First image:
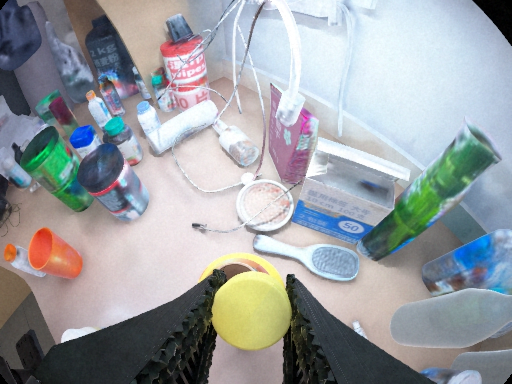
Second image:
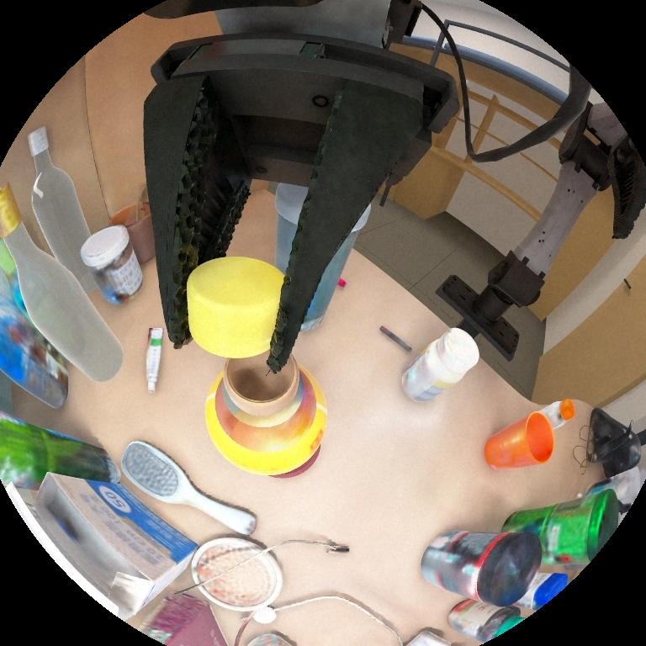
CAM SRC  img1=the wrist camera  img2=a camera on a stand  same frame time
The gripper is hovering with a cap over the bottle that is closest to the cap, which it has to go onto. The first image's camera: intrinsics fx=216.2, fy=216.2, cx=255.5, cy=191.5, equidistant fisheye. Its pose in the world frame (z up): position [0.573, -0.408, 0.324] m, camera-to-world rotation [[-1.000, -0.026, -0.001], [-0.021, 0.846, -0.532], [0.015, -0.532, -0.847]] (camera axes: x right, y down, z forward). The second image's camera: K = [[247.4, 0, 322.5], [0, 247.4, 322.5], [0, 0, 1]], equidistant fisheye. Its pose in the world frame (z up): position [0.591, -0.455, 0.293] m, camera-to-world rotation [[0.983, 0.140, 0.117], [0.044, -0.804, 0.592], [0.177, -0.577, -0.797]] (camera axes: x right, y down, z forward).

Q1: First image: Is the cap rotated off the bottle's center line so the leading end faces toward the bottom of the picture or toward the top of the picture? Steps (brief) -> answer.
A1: Leading end at [253, 305]
10 mm back along its center line: [251, 311]
If it were straight, that would be at [253, 304]
The difference has a component of 6.6 px toward the bottom of the picture
At about 2.49 px/mm, that's 6.6 / 2.49 = 2.7 mm
Its tail end leans asin(2.7 / 10) = 16° that way, so its leading end points toward the top of the picture
Answer: up
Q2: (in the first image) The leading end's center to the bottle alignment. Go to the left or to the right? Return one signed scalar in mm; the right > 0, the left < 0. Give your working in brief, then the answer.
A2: Leading end at [253, 305], bottle at [234, 286]
Gap along the axis ≈ 11.5 mm
Pushed straight on, it lands at [253, 306]
Its miss has a component of 19.0 px to the right
Scale that way ≈ 2.07 px/mm
Offset = 19.0 / 2.07 = 9.2 mm
Answer: -9.2
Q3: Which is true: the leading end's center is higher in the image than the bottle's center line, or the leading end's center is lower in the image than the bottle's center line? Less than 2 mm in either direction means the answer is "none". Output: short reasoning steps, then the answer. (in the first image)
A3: Leading end at [253, 305], bottle at [234, 286]
Gap along the axis ≈ 11.5 mm
Pushed straight on, it lands at [253, 306]
Its miss has a component of 19.4 px toward the bottom of the picture
Scale that way ≈ 1.99 px/mm
Offset = 19.4 / 1.99 = 9.7 mm
Answer: lower
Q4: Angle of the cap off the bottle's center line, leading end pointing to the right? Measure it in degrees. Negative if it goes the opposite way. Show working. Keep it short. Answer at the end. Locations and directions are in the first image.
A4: Leading end at [253, 305]
10 mm back along its center line: [251, 311]
If it were straight, that would be at [253, 304]
The difference has a component of 1.8 px to the left
At about 2.61 px/mm, that's 1.8 / 2.61 = 0.7 mm
Its tail end leans asin(0.7 / 10) = 4° that way, so its leading end points to the right
Answer: +4
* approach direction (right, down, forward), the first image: [-0.01, 0.53, 0.85]
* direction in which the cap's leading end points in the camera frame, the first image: [0.06, 0.29, 0.96]
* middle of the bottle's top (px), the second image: [260, 369]
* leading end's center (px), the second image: [236, 323]
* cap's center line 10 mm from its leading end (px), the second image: [237, 297]
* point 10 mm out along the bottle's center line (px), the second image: [259, 355]
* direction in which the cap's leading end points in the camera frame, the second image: [-0.24, 0.76, 0.60]
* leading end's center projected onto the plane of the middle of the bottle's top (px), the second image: [239, 341]
